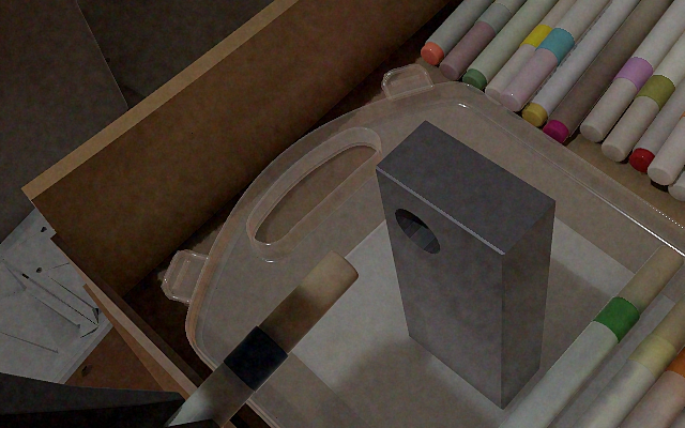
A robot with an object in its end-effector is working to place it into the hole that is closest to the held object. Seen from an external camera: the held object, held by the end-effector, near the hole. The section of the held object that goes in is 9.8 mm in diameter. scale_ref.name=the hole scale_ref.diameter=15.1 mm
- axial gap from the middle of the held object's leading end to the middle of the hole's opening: 18.3 mm
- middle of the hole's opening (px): (417, 231)
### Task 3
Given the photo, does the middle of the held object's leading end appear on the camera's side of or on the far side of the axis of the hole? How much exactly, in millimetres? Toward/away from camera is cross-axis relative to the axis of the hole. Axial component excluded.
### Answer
2.7 mm to the far side
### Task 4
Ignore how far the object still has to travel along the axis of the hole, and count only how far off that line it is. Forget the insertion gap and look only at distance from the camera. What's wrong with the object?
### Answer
Too far from the camera.
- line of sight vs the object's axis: 80.9°
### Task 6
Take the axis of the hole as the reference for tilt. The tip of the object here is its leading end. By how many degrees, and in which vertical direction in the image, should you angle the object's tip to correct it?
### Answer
2.7° down
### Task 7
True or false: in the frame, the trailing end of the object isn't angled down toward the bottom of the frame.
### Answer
False
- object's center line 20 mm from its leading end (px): (290, 321)
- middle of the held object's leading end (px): (346, 262)
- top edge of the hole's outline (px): (396, 209)
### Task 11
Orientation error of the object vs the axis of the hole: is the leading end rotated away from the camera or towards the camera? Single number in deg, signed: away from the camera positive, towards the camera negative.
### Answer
-6.9
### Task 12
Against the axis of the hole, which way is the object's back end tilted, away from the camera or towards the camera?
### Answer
away
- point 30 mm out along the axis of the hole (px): (334, 313)
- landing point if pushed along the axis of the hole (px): (395, 214)
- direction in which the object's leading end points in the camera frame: [0.68, -0.71, 0.20]
